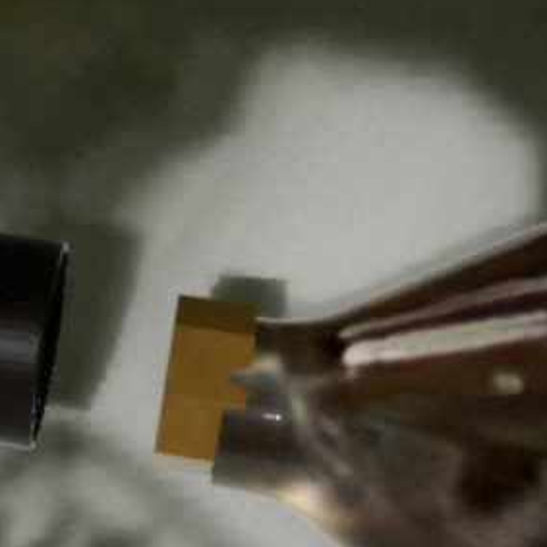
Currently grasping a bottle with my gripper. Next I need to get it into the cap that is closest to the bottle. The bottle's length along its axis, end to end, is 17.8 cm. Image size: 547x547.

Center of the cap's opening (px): [48, 346]
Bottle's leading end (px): [163, 380]
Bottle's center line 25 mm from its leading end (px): [333, 406]
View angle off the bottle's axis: 89°
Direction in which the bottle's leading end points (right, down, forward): [-0.98, -0.15, 0.11]
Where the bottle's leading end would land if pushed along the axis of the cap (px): [47, 361]
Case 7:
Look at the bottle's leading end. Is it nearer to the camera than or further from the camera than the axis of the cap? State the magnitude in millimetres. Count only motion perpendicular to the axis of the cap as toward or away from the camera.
Unclear from this view: somewhere between 6.0 mm nearer and 8.0 mm further. I'd look again from closer, or from another side.
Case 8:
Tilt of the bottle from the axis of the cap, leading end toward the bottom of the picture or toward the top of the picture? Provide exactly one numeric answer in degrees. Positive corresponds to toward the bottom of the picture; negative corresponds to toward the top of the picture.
1
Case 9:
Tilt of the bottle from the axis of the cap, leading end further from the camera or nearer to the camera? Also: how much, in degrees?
2° further
